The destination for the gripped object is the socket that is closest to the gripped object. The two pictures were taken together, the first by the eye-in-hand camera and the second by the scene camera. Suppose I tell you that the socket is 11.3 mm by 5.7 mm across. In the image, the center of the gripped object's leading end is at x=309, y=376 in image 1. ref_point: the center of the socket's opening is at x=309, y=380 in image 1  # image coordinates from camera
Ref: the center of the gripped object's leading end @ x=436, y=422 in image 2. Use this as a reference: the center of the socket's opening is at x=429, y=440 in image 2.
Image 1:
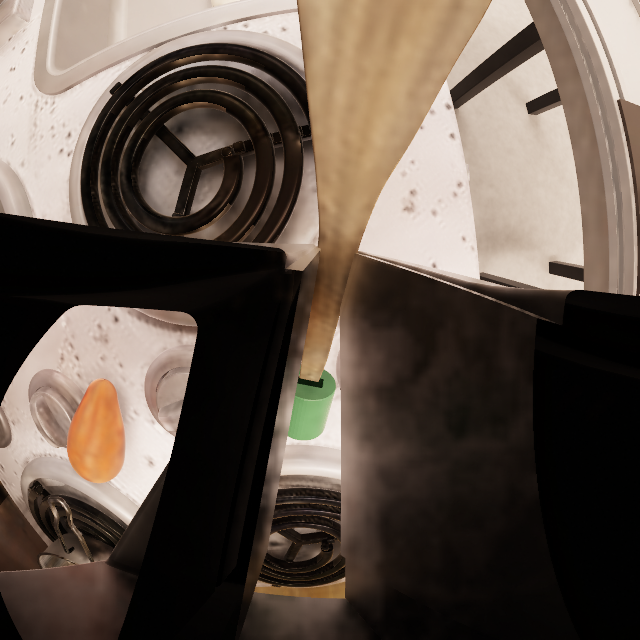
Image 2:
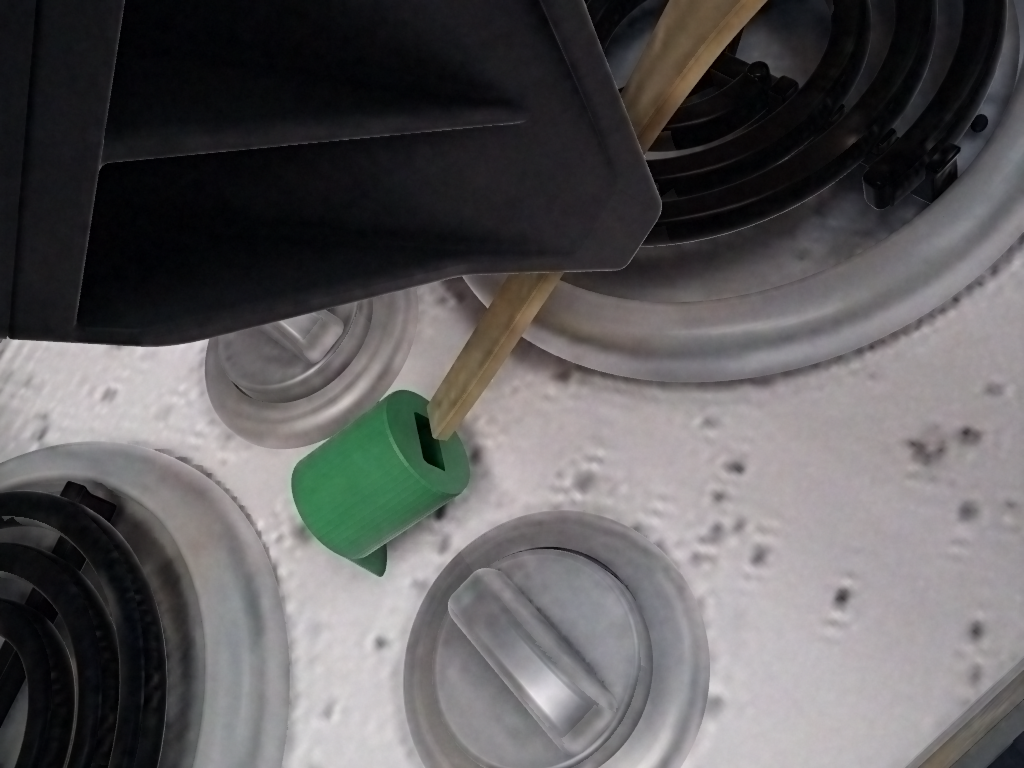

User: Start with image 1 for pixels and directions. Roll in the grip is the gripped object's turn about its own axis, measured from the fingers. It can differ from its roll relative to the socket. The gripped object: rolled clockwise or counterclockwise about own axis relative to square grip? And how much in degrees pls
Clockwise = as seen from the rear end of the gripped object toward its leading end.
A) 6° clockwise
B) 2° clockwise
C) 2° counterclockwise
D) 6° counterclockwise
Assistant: A

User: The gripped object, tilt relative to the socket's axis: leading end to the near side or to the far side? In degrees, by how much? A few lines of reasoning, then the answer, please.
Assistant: If it were straight, the gripped object would be seen about 51° from end-on
It's seen about 27° from end-on
Its rear end leans 51 - 27 = 24° to the near side, so its leading end points to the far side
Final answer: 24° to the far side

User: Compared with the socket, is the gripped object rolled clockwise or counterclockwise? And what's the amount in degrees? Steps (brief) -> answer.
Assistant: Across its leading end, its midline runs from x=299, y=374 to x=319, y=379
Matched to the socket, that would run from x=299, y=375 to x=319, y=378
So it's rolled about 1° clockwise
Final answer: 1° clockwise

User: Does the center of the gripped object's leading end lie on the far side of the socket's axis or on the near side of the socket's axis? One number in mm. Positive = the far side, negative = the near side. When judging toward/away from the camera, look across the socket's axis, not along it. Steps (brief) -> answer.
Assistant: Image 1: leading end at x=309, y=376, socket at x=309, y=380
Image 2: leading end at x=436, y=422, socket at x=429, y=440
Let g be the gap along the axis, d the offset away from image 1's camera, and s the offset to the right in image 1
s ≈ -0.2 mm
In image 1 it looks 1.5 mm out along the axis: 0.77 g + 0.64 d = 1.5
In image 2 it looks -1.9 mm across the axis (down is positive): 0.68 d + 0.74 s = -1.9
Solving: g = 4.1 mm, d = -2.6 mm
Final answer: -2.6

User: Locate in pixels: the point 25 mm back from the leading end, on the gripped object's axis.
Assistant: x=317, y=341

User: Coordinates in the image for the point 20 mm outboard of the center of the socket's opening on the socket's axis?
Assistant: x=317, y=339

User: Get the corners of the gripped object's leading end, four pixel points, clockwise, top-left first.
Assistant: x=300, y=371, x=320, y=375, x=318, y=382, x=299, y=378

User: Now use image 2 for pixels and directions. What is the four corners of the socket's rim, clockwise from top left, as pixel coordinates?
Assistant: x=413, y=410, x=434, y=421, x=445, y=471, x=423, y=461

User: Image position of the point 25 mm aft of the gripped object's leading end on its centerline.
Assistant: x=500, y=325

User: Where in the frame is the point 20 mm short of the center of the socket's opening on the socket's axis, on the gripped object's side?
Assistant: x=515, y=381

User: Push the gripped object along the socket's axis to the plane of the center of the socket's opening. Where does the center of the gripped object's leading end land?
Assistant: x=419, y=434

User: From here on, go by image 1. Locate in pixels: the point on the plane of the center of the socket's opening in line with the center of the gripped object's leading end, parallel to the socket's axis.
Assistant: x=307, y=385

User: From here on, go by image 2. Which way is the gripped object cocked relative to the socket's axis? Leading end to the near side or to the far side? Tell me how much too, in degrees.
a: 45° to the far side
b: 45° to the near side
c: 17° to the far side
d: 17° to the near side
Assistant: c

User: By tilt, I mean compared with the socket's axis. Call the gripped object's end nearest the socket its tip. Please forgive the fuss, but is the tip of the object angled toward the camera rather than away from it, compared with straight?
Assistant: No
